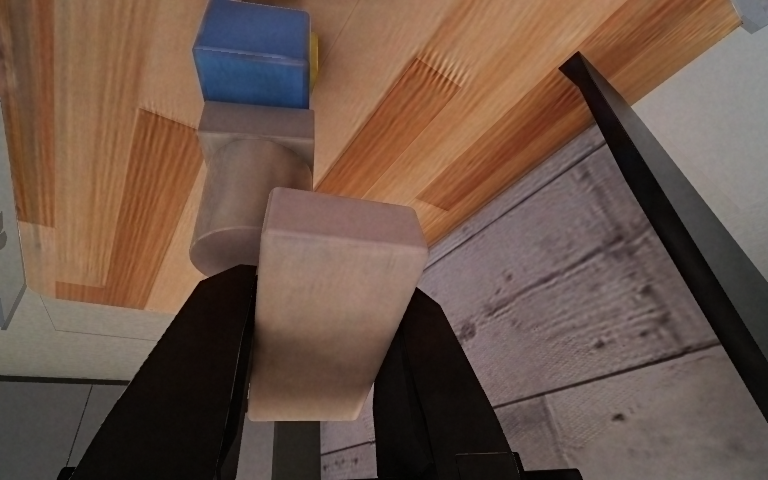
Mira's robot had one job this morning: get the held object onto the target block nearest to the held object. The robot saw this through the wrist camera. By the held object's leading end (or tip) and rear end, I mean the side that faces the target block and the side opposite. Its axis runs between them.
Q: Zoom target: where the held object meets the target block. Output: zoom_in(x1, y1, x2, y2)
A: zoom_in(80, 10, 550, 480)
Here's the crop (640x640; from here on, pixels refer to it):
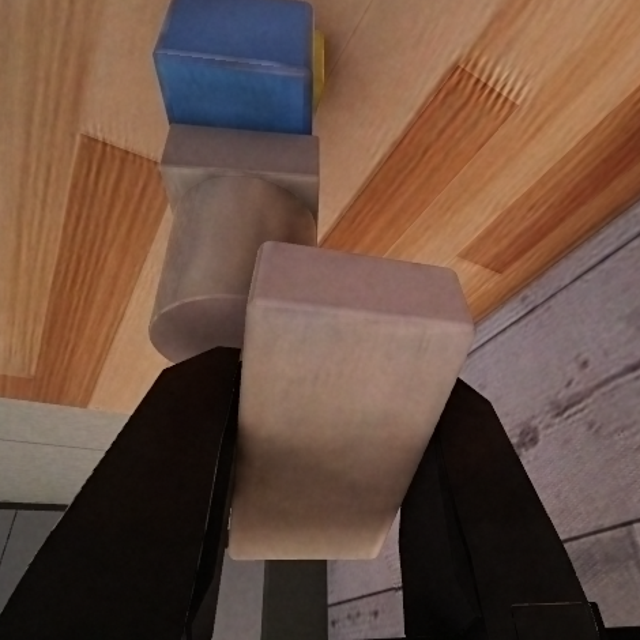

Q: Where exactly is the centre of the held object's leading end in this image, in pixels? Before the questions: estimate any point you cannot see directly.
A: [330, 393]

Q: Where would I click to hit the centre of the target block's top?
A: [235, 343]

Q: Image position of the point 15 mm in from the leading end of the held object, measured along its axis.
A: [331, 465]

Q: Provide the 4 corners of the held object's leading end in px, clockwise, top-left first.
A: [260, 233], [458, 264], [373, 491], [238, 487]

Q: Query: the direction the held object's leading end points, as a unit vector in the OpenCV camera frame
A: [-0.13, -0.63, 0.77]

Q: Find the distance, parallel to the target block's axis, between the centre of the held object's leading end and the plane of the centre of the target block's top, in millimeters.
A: 10.7 mm

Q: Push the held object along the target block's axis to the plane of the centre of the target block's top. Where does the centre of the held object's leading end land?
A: [329, 342]

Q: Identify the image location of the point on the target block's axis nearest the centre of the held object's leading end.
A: [230, 396]

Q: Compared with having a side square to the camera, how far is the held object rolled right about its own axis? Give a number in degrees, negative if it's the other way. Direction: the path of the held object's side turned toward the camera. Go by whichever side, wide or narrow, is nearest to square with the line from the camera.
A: +9

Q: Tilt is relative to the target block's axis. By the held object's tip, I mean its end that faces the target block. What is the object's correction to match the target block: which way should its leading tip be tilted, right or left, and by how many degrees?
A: Left, 2 degrees

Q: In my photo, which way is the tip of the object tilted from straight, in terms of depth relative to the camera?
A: Away from the camera

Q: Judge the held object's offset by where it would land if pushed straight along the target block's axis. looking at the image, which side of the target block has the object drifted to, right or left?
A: right

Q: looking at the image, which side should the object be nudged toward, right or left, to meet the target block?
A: left
